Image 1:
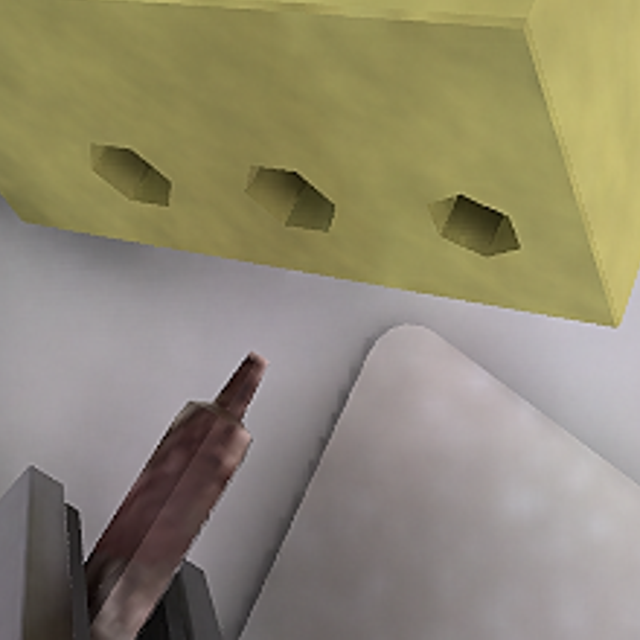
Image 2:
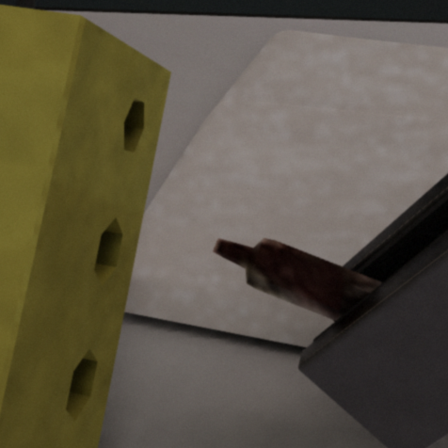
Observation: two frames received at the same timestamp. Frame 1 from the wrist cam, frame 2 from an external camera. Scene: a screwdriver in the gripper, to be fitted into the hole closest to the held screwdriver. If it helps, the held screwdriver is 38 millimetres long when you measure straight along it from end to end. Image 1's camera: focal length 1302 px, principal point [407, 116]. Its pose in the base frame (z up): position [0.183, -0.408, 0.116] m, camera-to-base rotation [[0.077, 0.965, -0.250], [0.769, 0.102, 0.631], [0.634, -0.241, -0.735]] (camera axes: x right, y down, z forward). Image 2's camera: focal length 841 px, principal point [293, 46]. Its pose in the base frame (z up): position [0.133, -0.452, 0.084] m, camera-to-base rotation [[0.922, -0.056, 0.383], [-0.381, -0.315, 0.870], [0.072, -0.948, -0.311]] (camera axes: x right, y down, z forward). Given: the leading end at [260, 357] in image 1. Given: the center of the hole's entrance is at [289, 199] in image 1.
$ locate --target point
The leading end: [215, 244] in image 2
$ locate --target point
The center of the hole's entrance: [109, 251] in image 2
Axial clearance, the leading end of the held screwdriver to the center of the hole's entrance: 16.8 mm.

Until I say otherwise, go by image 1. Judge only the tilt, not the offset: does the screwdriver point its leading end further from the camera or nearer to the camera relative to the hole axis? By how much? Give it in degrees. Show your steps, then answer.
If it were straight, the screwdriver would be seen about 68° from end-on
It's seen about 82° from end-on
Its rear end leans 82 - 68 = 14° further from the camera, so its leading end points nearer to the camera
Answer: Nearer, 14 degrees
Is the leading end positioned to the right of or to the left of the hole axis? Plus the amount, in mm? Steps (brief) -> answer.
Leading end at [260, 357], hole at [289, 199]
Gap along the axis ≈ 16.8 mm
Pushed straight in, it lands at [330, 220]
Its miss has a component of 45.8 px to the right
Scale that way ≈ 9.64 px/mm
Offset = 45.8 / 9.64 = 4.8 mm
Answer: Right, 4.8 mm
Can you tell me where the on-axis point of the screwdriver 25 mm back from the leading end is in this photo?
[113, 597]
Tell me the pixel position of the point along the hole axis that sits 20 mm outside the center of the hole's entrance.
[201, 362]
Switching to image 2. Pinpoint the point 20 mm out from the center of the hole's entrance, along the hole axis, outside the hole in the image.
[226, 273]
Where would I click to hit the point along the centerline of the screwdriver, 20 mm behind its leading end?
[329, 289]
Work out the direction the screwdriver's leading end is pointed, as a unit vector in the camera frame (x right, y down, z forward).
[-0.93, -0.35, 0.05]
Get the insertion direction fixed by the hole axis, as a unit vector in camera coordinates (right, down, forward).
[-0.98, -0.13, 0.17]
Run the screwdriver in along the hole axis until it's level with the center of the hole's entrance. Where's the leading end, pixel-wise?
[119, 227]
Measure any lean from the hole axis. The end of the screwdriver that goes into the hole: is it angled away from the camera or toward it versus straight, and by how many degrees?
Toward the camera, 10°
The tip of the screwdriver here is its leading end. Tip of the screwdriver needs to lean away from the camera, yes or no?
Yes
